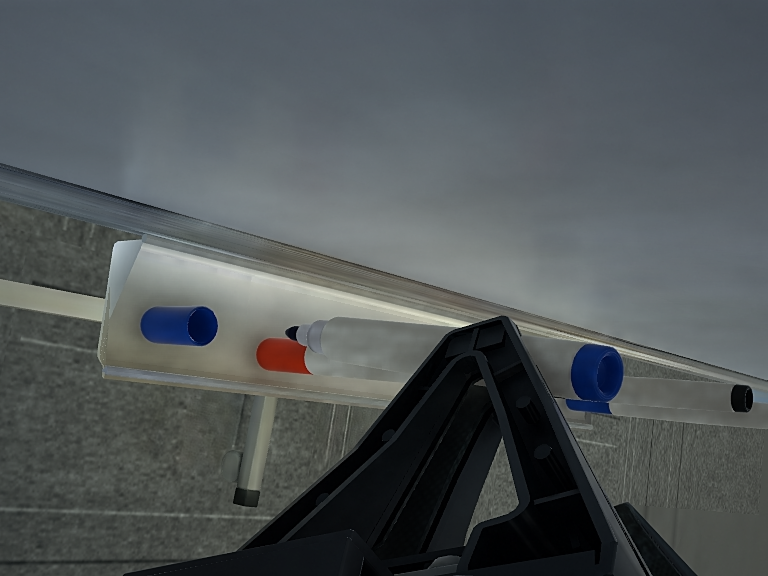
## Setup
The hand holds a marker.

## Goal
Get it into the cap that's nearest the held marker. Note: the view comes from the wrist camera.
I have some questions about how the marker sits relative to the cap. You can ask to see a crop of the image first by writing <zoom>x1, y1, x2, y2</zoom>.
<zoom>90, 210, 340, 460</zoom>
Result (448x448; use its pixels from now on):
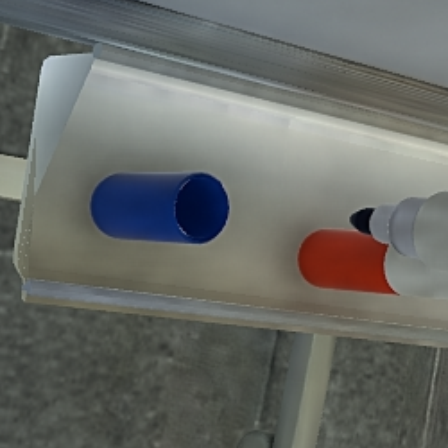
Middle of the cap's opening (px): (201, 208)
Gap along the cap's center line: 23 mm
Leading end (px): (353, 219)
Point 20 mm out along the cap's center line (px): (287, 214)
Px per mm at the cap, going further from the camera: 5.5
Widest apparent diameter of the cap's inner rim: 60 px
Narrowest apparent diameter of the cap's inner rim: 49 px
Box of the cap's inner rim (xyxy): [176, 178, 225, 238]
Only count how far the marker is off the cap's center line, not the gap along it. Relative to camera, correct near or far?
Near
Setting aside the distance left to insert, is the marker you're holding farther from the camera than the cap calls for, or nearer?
Farther
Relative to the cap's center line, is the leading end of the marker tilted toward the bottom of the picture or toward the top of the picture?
Up
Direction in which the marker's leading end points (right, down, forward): [-0.68, -0.04, 0.74]
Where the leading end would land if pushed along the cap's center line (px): (253, 212)
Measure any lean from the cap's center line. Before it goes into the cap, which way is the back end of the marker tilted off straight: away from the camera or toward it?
The back end is tilted 5.3° toward the camera.
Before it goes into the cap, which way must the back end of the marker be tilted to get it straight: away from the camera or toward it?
The back end must be tilted 5.3° away from the camera.
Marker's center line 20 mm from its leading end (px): (442, 230)
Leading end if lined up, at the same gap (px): (300, 215)
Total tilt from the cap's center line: 5.6 degrees
